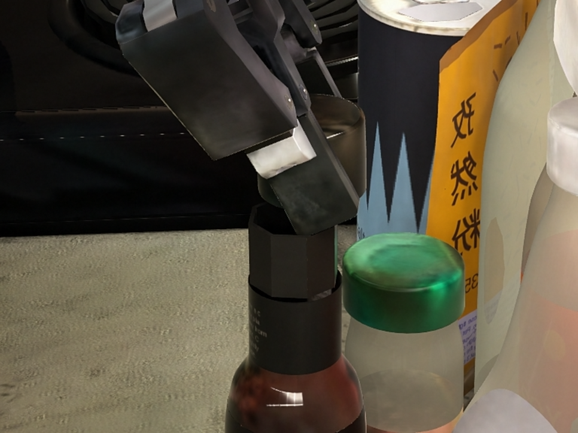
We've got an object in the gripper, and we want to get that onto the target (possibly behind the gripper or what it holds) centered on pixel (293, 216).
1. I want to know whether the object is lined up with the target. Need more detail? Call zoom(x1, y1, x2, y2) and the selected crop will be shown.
zoom(220, 60, 450, 290)
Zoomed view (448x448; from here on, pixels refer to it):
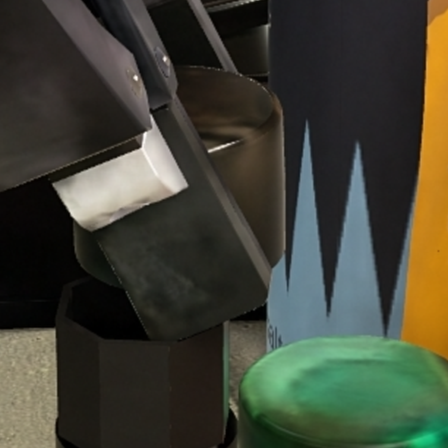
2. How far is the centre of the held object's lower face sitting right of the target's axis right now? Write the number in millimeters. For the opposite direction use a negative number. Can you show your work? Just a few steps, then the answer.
Lower end at (180, 247), target at (142, 304)
Gap along the axis ≈ 4.5 mm
Pushed straight on, it lands at (180, 272)
Its miss has a component of 37.9 px right
Scale that way ≈ 6.18 px/mm
Offset = 37.9 / 6.18 = 6.1 mm
=> 6.1
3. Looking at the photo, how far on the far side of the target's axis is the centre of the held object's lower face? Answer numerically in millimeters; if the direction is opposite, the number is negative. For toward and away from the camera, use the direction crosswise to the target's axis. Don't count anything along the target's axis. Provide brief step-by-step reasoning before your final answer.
Lower end at (180, 247), target at (142, 304)
Gap along the axis ≈ 4.5 mm
Pushed straight on, it lands at (180, 272)
Its miss has a component of 31.4 px away from the camera
Scale that way ≈ 2.9 px/mm
Offset = 31.4 / 2.9 = 10.8 mm
=> 10.8
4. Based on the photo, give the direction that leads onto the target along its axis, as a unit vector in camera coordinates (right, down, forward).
[0.01, 0.88, 0.47]
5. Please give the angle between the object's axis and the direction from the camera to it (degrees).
63
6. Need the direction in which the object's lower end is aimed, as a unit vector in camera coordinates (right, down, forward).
[0.03, 0.88, 0.47]
